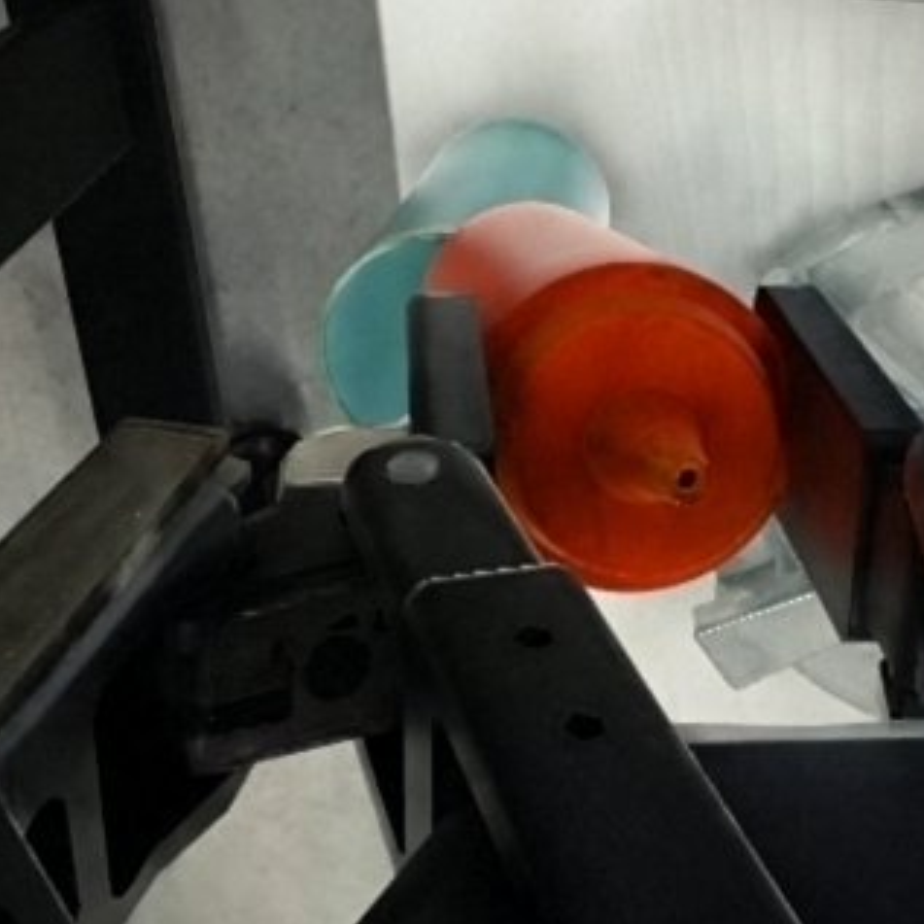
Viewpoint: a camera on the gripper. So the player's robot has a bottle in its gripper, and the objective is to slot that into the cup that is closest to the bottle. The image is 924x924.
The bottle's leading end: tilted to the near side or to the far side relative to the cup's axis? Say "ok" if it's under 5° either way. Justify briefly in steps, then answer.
Leading end at [528, 308]
50 mm back along its center line: [578, 368]
If it were straight, that would be at [468, 485]
The difference has a component of 129.1 px to the near side
At about 6.61 px/mm, that's 129.1 / 6.61 = 19.5 mm
Its rear end leans asin(19.5 / 50) = 23° that way, so its leading end points to the far side
So: Far side
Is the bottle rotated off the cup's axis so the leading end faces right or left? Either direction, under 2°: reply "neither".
Left
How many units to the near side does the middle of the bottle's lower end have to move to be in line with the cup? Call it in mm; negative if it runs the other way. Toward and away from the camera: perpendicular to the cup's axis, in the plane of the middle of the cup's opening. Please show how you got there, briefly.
Leading end at [528, 308], cup at [452, 361]
Gap along the axis ≈ 8.5 mm
Pushed straight in, it lands at [536, 285]
Its miss has a component of 100.9 px to the near side
Scale that way ≈ 5.23 px/mm
Offset = 100.9 / 5.23 = 19.3 mm
So: -19.3
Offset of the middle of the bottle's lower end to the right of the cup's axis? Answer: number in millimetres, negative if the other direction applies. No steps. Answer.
8.6
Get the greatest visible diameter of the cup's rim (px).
266 px
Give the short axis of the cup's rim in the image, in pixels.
225 px
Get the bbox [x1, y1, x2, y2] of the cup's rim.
[324, 240, 585, 472]
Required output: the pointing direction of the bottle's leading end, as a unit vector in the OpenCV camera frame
[-0.01, -0.10, 1.00]
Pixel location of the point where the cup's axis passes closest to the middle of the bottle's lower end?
[441, 386]
